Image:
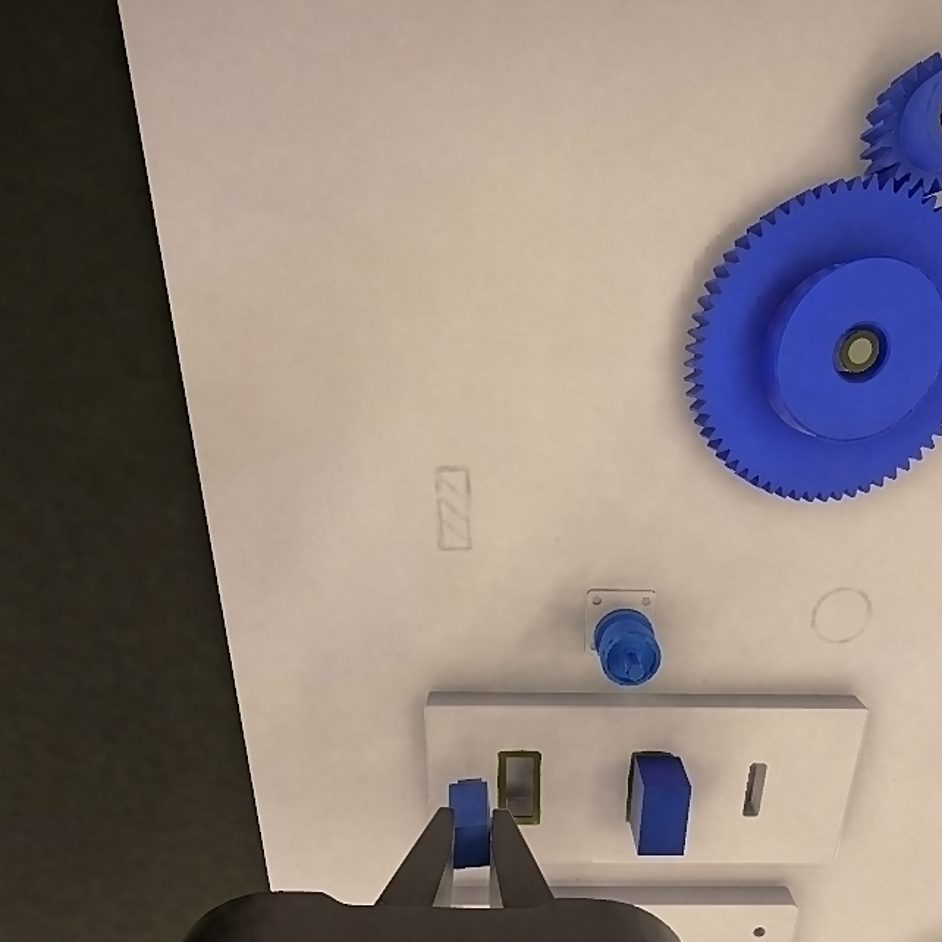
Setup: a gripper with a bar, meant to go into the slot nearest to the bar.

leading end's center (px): (473, 812)
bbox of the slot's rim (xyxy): [505, 757, 533, 818]
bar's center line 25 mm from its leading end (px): (470, 844)
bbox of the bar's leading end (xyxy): [457, 777, 488, 846]
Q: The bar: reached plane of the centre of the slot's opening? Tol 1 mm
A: no
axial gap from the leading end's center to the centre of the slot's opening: 8.8 mm
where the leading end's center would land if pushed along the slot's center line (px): (475, 793)
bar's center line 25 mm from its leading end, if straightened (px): (467, 873)
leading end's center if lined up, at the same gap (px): (519, 806)
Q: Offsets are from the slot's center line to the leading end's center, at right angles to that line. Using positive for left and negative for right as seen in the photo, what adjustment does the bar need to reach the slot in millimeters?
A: -11.9 mm
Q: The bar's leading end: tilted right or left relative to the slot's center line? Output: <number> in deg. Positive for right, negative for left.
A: -1
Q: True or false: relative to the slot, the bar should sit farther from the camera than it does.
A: False
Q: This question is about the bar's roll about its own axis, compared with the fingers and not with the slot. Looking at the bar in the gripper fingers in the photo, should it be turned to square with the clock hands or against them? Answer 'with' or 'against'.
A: with
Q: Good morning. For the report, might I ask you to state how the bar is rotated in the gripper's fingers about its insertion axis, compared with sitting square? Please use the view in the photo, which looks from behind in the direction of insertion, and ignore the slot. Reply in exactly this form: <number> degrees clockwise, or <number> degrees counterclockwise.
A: 8 degrees counterclockwise
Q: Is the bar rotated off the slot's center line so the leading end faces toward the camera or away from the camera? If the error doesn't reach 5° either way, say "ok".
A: away
